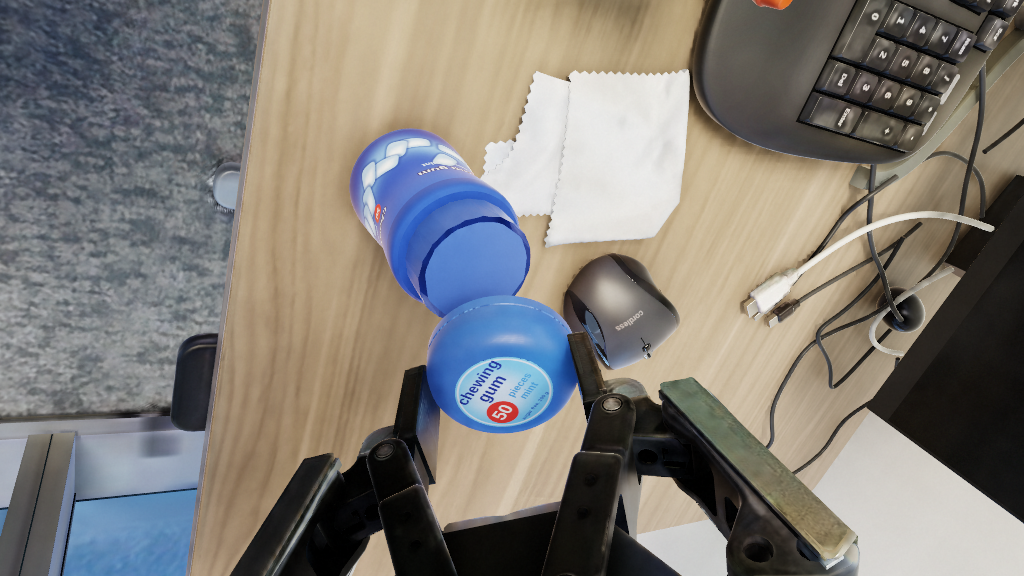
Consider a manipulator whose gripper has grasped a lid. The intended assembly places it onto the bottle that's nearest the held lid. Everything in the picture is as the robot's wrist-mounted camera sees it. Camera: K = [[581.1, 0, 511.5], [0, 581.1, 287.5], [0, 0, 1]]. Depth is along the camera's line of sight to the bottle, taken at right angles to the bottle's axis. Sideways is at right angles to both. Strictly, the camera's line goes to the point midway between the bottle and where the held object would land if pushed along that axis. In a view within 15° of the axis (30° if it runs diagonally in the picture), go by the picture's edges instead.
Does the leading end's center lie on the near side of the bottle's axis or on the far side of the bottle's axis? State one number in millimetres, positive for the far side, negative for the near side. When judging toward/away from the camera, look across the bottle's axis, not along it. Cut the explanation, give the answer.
16.0

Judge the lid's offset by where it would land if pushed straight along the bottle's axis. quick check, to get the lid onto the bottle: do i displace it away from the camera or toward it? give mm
toward the camera, 16.0 mm

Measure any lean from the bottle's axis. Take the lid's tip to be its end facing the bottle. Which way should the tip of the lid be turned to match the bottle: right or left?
Left

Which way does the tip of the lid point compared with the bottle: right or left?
Right

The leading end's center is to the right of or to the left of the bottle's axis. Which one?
Left

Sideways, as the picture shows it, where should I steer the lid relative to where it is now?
Further right
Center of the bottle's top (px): (477, 272)
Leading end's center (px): (501, 352)
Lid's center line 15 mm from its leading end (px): (503, 381)
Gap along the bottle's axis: 26.8 mm
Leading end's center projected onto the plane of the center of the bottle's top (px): (474, 313)
